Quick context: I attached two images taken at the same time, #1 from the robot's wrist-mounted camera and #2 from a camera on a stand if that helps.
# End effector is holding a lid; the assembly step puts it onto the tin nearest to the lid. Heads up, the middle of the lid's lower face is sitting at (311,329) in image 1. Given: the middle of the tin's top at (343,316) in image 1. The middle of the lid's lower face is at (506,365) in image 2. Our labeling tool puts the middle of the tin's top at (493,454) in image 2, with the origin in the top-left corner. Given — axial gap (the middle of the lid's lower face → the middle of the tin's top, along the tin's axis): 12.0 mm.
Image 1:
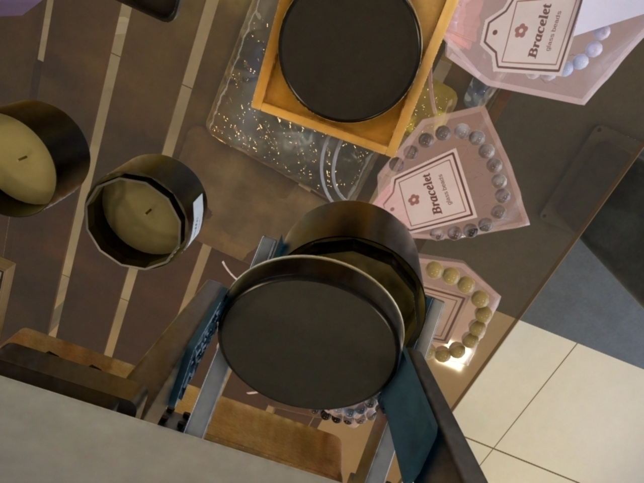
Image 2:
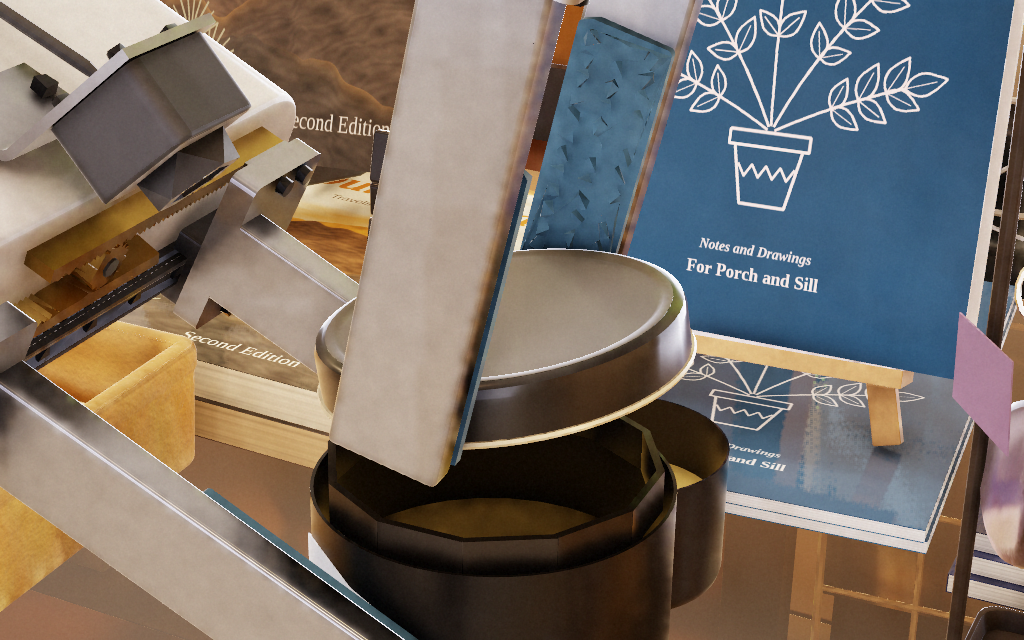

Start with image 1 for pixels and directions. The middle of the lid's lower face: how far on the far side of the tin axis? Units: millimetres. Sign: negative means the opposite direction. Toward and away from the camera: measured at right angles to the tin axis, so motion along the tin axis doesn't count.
-0.1
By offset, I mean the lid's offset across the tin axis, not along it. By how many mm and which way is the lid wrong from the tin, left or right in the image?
11.2 mm left
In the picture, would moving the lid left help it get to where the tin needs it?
No
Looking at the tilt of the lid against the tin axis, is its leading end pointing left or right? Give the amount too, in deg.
1.1 degrees right
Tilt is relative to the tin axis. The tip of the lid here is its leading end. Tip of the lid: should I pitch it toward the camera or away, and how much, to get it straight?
Away, 9.0°
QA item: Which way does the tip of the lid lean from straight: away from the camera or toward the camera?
The tip leans 9.0° toward the camera.
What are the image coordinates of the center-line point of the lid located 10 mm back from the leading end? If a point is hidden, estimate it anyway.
(307,349)
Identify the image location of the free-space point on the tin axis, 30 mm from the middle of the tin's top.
(338,365)
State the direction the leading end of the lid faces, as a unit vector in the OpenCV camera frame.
[0.13, -0.54, 0.83]
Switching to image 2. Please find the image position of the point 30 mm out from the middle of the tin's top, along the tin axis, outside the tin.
(495,296)
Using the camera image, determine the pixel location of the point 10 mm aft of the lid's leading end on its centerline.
(498,313)
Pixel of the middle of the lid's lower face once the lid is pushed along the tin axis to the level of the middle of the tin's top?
(505,426)
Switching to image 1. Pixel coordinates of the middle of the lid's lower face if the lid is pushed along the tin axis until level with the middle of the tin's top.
(314,312)
